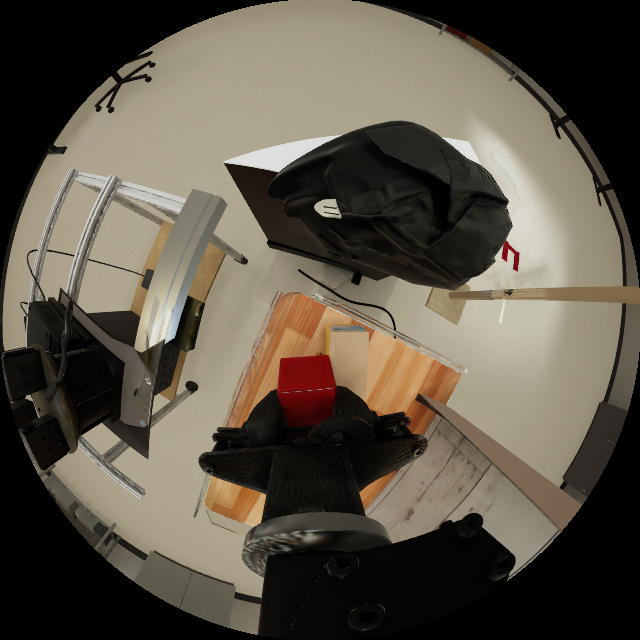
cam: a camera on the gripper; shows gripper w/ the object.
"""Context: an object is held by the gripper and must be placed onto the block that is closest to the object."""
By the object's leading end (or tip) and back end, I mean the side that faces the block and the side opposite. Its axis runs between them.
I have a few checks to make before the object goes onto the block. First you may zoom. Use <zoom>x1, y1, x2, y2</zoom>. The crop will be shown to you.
<zoom>210, 220, 440, 450</zoom>
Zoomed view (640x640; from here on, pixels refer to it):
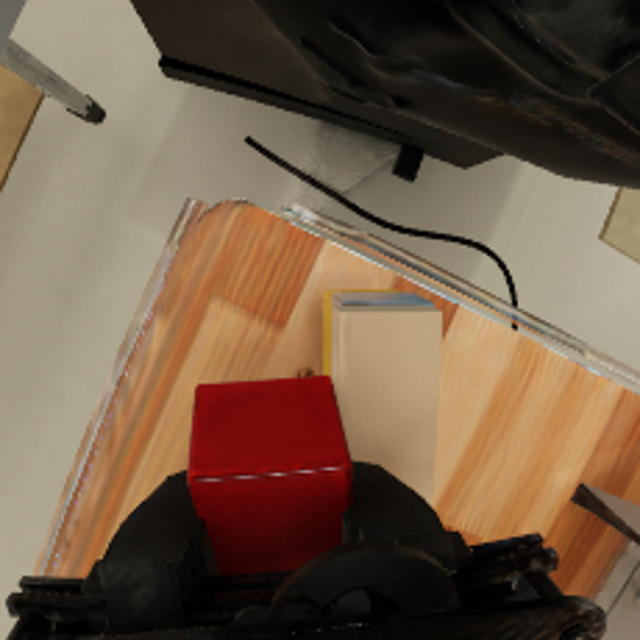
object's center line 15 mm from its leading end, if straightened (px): [275, 500]
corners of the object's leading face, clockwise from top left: [194, 381], [331, 369], [337, 545], [230, 554]
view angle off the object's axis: 45°
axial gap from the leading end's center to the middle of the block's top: 21 mm
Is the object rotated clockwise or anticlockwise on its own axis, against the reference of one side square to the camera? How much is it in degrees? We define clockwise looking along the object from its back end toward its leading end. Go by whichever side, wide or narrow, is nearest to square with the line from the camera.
2° anticlockwise
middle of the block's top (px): [388, 417]
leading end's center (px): [274, 475]
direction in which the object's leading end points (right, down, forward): [-0.08, -0.45, 0.89]
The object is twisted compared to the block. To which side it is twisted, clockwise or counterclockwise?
Counterclockwise
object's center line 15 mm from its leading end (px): [277, 520]
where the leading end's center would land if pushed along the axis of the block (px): [273, 446]
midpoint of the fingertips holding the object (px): [277, 508]
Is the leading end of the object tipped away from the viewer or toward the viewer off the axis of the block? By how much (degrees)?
22° toward
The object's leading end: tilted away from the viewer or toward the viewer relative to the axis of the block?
toward
